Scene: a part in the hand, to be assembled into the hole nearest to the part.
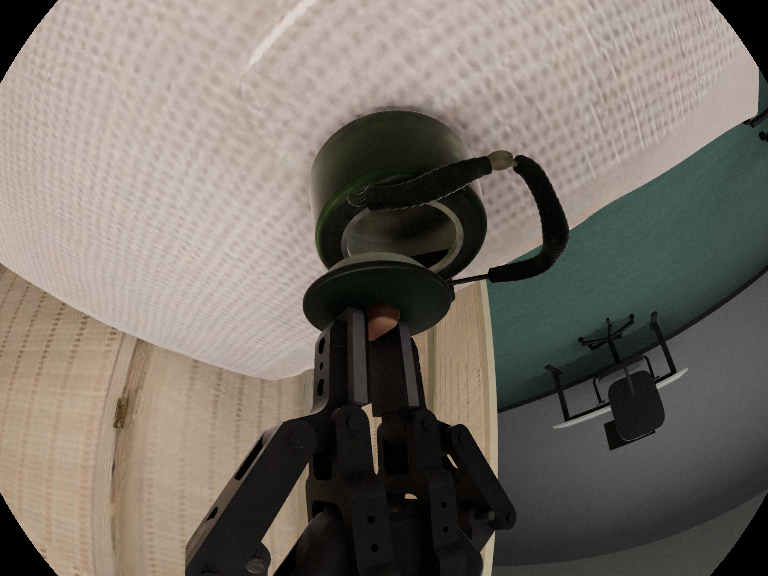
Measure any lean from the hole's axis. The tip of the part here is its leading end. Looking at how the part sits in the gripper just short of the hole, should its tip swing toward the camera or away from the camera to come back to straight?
Its tip should swing 2° away from the camera.

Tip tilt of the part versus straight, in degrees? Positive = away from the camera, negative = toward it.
-2°

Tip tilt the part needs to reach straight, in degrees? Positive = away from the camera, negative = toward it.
+2°

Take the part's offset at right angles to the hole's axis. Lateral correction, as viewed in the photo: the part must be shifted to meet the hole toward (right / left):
Right
